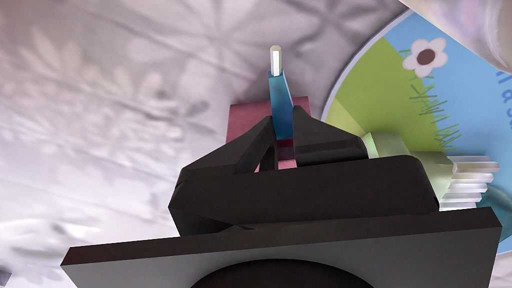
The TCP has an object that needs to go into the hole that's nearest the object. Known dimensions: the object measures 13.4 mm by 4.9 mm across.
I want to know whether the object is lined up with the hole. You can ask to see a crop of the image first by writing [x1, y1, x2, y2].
[230, 40, 350, 160]
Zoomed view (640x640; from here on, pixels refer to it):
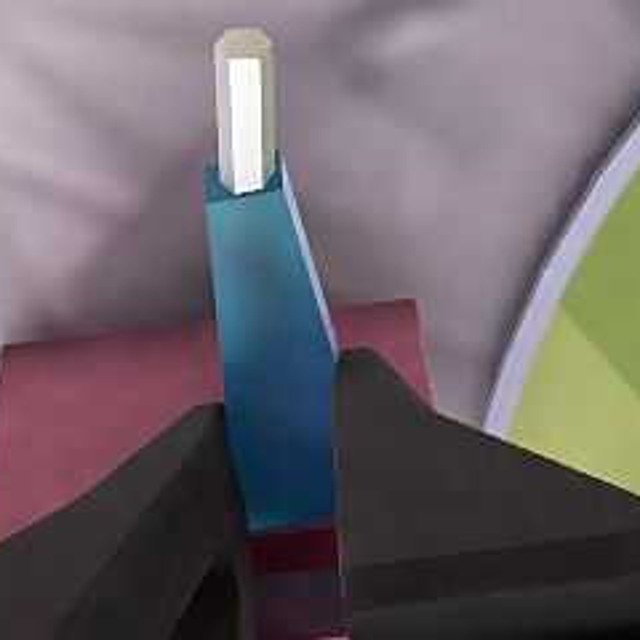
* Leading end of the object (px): (307, 505)
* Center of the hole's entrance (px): (315, 549)
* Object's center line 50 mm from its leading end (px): (230, 71)
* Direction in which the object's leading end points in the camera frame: [0.18, 0.65, 0.74]
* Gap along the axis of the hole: 2.3 mm
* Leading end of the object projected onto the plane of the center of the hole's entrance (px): (309, 524)
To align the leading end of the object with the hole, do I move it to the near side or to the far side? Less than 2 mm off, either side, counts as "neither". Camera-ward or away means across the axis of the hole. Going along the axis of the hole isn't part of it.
Near side
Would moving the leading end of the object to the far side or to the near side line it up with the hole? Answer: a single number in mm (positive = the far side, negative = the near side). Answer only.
-3.8
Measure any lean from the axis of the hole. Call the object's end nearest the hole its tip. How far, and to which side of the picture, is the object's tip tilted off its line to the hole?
2° to the right
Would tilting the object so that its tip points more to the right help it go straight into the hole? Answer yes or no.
no
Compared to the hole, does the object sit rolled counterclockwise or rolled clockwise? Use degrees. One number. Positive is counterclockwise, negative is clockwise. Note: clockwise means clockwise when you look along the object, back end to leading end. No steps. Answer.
-1
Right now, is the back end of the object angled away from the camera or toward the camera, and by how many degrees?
Toward the camera, 9 degrees
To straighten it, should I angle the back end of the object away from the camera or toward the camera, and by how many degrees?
Away from the camera, 9 degrees
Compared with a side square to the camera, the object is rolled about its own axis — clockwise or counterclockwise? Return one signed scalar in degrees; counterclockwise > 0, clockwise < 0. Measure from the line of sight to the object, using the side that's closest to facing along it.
-5
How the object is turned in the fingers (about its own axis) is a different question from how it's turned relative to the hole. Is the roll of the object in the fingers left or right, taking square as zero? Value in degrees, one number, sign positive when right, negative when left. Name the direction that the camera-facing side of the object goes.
+1
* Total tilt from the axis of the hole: 10 degrees
